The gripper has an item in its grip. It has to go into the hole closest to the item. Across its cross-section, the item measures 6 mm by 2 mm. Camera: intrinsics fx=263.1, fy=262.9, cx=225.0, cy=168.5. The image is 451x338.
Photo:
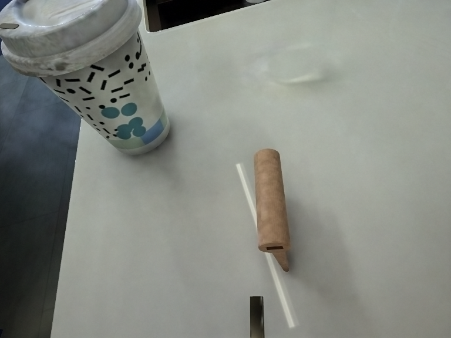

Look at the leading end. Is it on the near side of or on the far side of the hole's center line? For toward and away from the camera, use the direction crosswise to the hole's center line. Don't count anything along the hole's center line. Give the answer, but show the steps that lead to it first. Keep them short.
Leading end at [256, 296], hole at [274, 248]
Gap along the axis ≈ 23.5 mm
Pushed straight in, it lands at [254, 247]
Its miss has a component of 1.6 px to the near side
Scale that way ≈ 0.63 px/mm
Offset = 1.6 / 0.63 = 2.5 mm
Answer: Near side
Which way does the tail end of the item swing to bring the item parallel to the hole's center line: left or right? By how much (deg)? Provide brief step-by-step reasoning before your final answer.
Leading end at [256, 296]
10 mm back along its center line: [257, 321]
If it were straight, that would be at [257, 321]
The difference has a component of 0.5 px left
At about 2.26 px/mm, that's 0.5 / 2.26 = 0.2 mm
Its tail end leans asin(0.2 / 10) = 1° that way, so its leading end points right
Answer: 1 degree right
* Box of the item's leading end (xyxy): [249, 296, 263, 297]
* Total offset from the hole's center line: 10.6 mm
